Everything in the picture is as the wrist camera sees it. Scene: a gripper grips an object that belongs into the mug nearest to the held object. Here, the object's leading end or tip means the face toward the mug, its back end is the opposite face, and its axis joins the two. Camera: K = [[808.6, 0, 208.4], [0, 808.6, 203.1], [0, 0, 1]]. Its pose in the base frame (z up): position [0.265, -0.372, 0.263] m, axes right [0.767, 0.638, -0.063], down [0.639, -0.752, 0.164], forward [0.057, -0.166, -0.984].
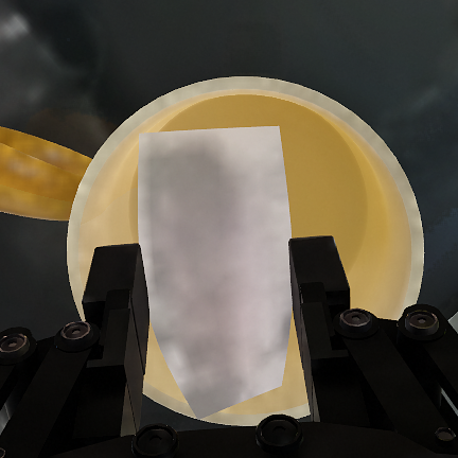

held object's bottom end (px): [216, 291]
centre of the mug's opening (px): [242, 257]
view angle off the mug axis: 13 degrees
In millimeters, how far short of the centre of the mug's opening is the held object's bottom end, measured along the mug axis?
Hard to tell from nearly end-on: probably 43 to 65 mm. A side view would settle it.
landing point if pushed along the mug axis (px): [226, 239]
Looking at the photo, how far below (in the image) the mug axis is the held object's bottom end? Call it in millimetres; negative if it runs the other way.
-5
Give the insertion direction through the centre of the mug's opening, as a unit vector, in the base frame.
[0.00, 0.00, -1.00]
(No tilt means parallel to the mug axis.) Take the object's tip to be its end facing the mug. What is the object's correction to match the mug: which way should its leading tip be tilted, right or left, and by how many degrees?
Right, 2 degrees
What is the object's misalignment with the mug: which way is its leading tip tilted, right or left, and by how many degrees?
Left, 2 degrees
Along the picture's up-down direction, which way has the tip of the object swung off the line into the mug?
Downward
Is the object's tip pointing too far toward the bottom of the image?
Yes
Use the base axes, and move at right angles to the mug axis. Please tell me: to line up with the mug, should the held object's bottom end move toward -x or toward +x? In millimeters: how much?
6 mm +x
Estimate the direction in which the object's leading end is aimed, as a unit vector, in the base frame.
[0.14, -0.23, -0.96]
